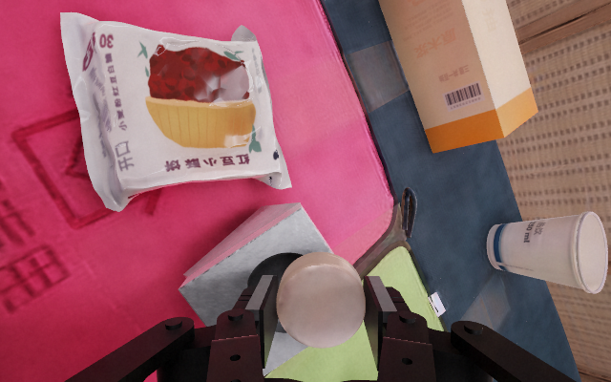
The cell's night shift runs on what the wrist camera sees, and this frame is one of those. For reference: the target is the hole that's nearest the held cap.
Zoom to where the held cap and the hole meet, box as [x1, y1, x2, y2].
[190, 102, 470, 382]
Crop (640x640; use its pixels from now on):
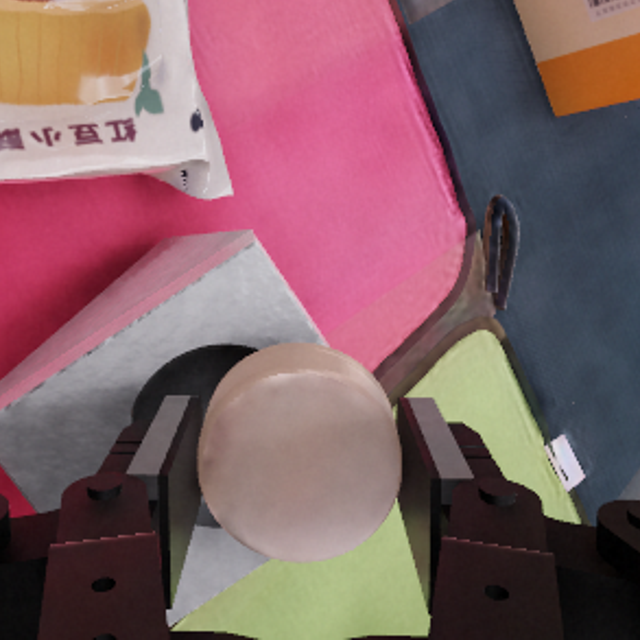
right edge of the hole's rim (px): (318, 420)
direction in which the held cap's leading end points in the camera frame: [0.06, -0.11, 0.99]
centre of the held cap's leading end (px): (299, 434)
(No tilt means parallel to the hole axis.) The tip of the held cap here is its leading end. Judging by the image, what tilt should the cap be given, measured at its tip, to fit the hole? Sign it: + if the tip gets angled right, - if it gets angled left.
-7°
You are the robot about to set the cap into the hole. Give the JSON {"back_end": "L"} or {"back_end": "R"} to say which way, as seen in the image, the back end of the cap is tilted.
{"back_end": "L"}
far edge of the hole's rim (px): (238, 526)
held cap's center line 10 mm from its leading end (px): (299, 455)
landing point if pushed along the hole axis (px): (296, 424)
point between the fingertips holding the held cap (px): (298, 454)
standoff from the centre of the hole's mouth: 5.3 mm
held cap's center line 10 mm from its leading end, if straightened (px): (305, 454)
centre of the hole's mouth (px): (223, 437)
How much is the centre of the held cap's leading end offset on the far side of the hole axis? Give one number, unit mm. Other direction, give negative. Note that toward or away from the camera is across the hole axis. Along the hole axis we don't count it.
-0.1
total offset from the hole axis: 16.2 mm
